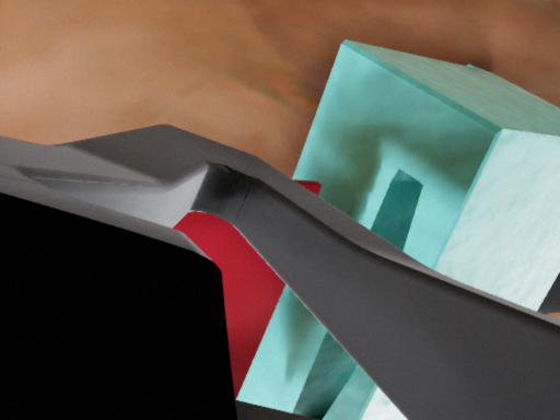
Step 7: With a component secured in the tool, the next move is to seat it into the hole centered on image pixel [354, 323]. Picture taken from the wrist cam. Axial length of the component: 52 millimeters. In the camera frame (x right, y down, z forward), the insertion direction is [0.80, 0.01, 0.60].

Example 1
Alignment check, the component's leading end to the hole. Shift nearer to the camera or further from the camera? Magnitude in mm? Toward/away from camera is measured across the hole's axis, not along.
Nearer, 6.4 mm
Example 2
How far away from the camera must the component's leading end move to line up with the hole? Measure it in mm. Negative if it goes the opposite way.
-6.4
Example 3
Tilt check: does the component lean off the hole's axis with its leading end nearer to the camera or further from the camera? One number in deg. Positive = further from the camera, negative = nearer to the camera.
-11
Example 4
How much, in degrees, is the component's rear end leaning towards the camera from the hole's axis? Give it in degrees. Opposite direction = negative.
-11
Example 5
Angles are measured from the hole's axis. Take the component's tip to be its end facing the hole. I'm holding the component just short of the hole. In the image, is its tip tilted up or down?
Down
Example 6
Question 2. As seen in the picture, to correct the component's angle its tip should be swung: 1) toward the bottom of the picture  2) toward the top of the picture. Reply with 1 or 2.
2
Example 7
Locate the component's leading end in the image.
(274, 310)
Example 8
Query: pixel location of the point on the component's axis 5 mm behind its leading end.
(243, 306)
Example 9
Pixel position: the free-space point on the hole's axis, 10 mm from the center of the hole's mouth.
(300, 330)
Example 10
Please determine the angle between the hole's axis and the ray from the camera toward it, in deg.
47°
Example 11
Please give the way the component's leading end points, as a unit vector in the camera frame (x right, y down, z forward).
[0.89, 0.19, 0.41]
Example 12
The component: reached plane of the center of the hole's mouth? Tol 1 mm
No
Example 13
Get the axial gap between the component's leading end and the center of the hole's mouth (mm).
9.2 mm
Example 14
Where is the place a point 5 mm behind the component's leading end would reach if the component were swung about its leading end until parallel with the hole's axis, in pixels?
(246, 313)
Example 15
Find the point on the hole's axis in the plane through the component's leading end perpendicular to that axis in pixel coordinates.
(304, 329)
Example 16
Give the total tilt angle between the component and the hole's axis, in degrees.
16°
